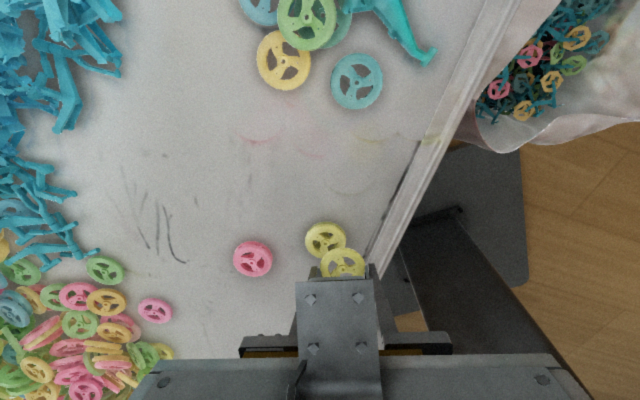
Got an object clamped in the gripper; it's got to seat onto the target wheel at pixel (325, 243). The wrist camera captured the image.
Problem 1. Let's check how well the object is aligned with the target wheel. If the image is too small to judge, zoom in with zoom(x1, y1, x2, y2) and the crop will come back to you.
zoom(290, 190, 400, 300)
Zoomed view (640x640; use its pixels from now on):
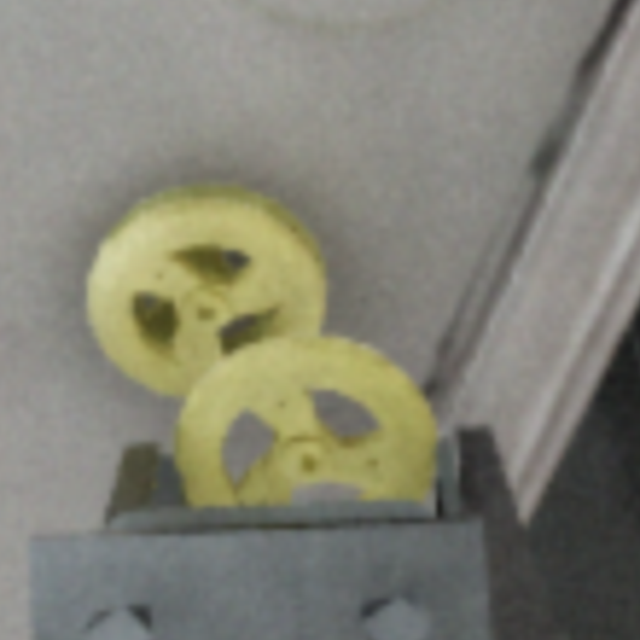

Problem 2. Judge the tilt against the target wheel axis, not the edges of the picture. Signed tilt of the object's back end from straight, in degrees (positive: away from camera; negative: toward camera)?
-5°

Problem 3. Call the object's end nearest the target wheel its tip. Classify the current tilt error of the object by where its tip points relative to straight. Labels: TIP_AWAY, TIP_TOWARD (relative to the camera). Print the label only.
TIP_AWAY

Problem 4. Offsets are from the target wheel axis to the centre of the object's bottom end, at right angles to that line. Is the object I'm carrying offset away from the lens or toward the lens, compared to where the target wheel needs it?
It's offset away from the lens.

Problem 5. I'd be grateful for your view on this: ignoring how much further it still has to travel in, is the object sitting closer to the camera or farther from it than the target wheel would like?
farther

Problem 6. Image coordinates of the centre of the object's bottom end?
(304, 438)

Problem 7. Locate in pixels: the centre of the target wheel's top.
(204, 313)

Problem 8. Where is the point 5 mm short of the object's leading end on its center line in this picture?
(306, 464)

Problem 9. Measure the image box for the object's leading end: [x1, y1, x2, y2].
[177, 328, 432, 541]

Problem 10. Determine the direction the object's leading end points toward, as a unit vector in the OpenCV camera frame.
[0.03, -0.39, 0.92]

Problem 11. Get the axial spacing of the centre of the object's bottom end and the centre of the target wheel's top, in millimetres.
20.7 mm

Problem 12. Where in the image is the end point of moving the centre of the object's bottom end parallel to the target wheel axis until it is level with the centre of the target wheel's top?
(297, 329)

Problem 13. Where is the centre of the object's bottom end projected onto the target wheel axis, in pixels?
(203, 421)
